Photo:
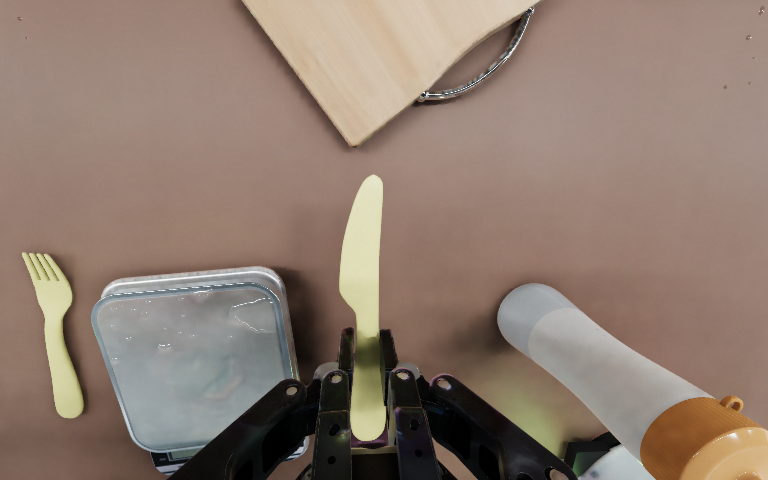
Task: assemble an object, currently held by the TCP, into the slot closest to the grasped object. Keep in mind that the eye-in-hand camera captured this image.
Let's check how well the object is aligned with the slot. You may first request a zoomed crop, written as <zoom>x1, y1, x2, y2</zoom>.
<zoom>290, 310, 460, 480</zoom>
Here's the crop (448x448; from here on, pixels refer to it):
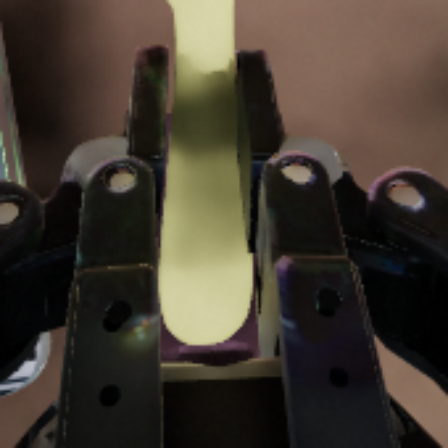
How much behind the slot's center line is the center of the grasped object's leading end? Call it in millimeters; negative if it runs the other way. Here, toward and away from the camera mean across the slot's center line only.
+4
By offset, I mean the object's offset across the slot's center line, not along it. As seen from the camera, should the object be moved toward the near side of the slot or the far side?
near
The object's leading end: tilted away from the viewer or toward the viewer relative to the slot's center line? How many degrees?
0°
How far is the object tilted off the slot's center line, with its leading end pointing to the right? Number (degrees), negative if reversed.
0
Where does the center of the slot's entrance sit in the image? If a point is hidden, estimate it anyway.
(206, 356)
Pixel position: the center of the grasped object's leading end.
(206, 341)
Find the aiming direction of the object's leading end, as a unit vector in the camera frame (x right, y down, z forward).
[-0.02, 0.98, 0.21]
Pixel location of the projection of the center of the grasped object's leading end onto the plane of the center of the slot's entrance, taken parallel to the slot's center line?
(206, 342)
